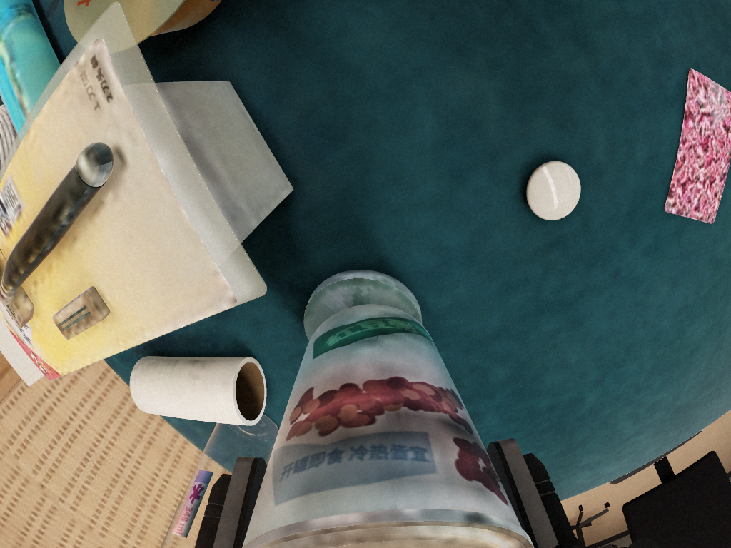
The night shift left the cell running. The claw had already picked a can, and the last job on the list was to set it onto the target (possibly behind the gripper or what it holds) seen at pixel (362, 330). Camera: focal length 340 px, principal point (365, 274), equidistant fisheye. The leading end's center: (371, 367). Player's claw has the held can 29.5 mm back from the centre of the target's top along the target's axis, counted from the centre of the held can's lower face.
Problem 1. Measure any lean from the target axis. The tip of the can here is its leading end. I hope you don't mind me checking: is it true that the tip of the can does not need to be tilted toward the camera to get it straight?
No

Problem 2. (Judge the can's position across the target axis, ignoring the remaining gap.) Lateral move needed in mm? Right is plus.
-7 mm

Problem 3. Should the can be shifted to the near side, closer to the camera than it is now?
No

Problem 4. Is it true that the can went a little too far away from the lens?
No

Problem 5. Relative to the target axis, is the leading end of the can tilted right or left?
Left

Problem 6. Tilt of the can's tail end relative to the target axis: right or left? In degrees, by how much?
4° right

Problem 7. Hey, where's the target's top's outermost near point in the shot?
(367, 278)

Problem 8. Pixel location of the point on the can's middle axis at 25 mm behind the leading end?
(373, 395)

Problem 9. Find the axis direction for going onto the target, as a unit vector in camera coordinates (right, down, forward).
[0.08, -0.49, 0.87]

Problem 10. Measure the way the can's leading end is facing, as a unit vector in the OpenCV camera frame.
[-0.02, -0.21, 0.98]

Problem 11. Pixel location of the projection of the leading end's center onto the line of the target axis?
(356, 367)

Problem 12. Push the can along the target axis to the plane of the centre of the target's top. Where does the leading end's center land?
(374, 329)

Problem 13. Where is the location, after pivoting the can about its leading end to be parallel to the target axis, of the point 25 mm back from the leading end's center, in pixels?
(366, 408)
